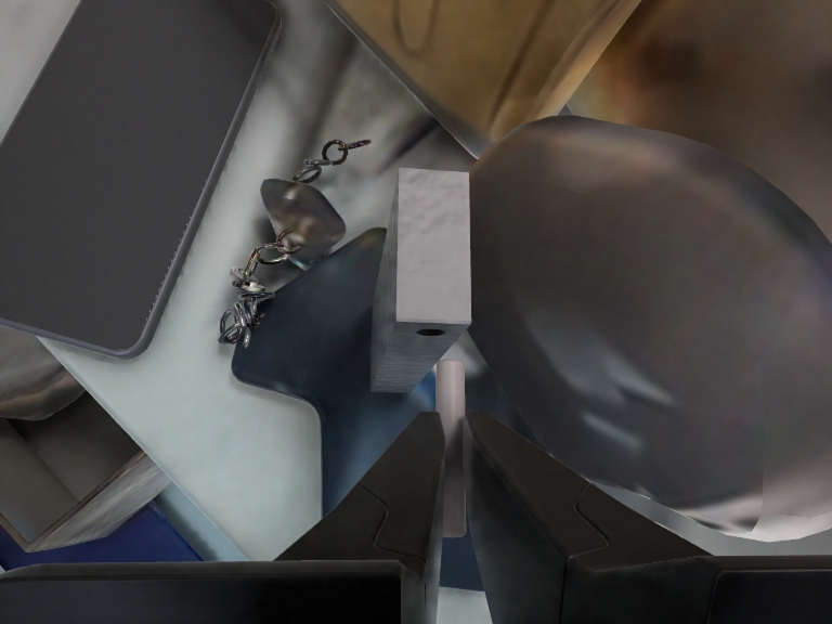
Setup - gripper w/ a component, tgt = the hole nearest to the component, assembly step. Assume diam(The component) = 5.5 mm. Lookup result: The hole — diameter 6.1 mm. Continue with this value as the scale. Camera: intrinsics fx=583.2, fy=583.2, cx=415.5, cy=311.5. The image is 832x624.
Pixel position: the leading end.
(450, 360)

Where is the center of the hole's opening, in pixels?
(430, 332)

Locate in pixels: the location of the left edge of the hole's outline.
(415, 332)

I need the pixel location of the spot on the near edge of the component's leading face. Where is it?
(450, 358)

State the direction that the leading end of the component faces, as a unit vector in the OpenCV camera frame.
[0.01, -0.98, 0.19]

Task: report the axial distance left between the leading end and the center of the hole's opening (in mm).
6 mm

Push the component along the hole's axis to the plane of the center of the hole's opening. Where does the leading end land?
(450, 329)

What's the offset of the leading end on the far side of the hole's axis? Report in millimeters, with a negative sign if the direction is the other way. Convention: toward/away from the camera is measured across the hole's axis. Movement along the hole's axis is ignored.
-2

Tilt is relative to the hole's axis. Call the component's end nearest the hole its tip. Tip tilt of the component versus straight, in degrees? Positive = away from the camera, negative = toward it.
-4°

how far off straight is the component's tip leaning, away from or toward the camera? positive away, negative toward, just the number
-4°
